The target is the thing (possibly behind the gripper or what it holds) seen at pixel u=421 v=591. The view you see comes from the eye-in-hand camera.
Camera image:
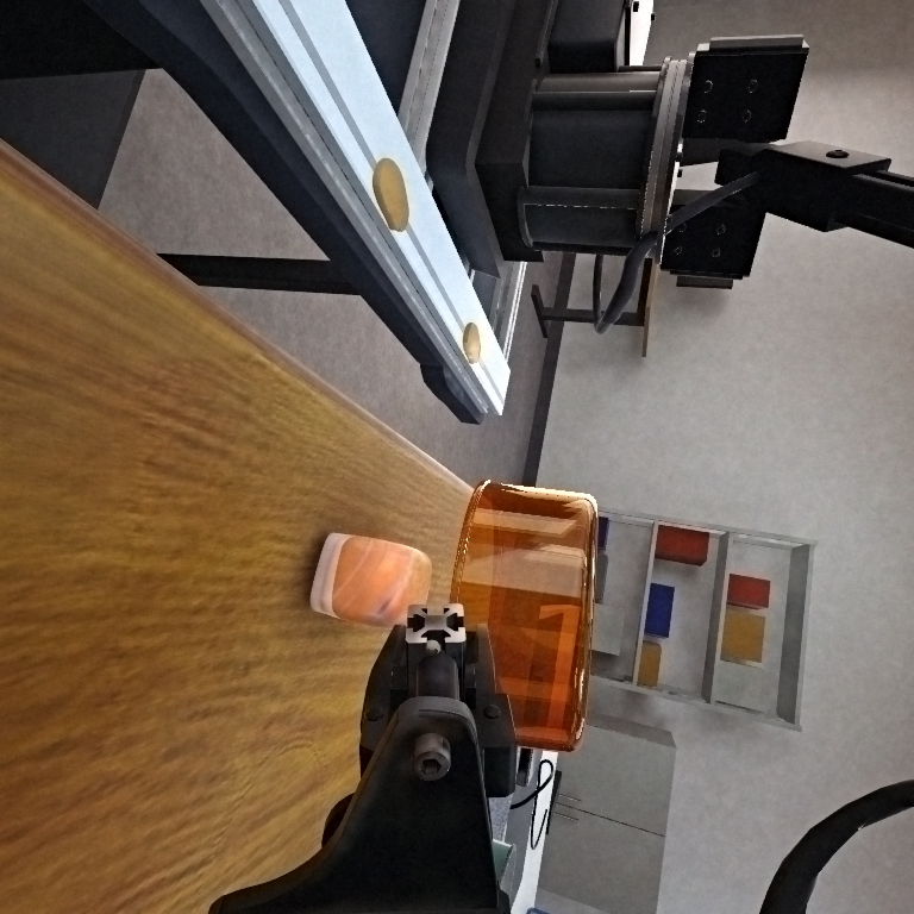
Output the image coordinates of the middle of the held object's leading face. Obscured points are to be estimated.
x=473, y=604
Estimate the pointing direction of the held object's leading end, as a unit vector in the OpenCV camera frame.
[-0.98, -0.07, 0.21]
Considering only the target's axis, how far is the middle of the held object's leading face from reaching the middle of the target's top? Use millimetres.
22.3 mm
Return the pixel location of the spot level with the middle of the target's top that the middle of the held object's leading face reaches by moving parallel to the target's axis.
x=413, y=590
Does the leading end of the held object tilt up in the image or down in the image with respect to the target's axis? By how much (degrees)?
5 degrees down
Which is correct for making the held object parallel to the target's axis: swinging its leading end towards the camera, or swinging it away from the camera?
Away
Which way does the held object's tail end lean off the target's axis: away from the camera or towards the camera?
Away
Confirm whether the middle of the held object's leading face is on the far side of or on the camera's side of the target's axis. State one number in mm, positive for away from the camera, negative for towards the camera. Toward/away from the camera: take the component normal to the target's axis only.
-8.8
